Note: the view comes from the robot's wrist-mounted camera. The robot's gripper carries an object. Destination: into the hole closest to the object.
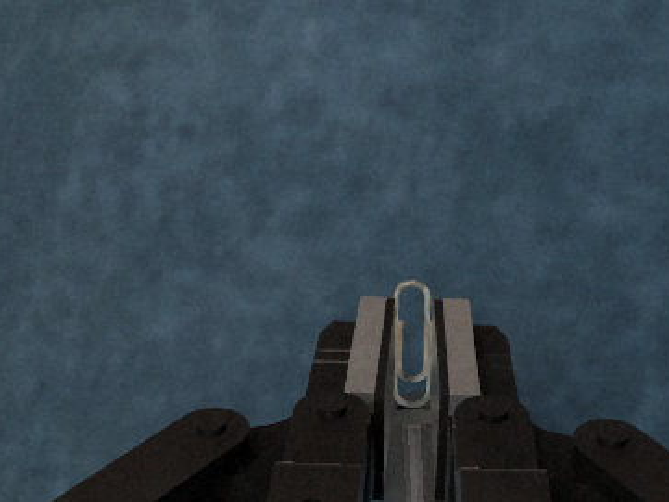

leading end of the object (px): [411, 406]
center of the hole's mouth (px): [419, 407]
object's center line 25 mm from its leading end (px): [414, 297]
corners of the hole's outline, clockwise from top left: [396, 405], [442, 404], [442, 409], [395, 410]
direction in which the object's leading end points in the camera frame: [0.00, 0.83, 0.56]
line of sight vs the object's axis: 57 degrees
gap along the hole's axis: 1 mm
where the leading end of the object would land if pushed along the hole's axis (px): [411, 410]
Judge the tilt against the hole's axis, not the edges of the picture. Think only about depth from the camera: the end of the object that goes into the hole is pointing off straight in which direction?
Away from the camera
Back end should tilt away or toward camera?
away
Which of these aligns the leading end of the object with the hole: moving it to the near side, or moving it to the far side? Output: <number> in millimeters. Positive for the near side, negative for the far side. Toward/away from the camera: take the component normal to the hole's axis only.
-1
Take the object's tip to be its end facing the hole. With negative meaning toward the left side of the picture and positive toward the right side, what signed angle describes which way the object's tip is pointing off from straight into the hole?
-4°
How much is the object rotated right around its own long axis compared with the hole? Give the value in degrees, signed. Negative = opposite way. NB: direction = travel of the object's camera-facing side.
2
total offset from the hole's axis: 2 mm
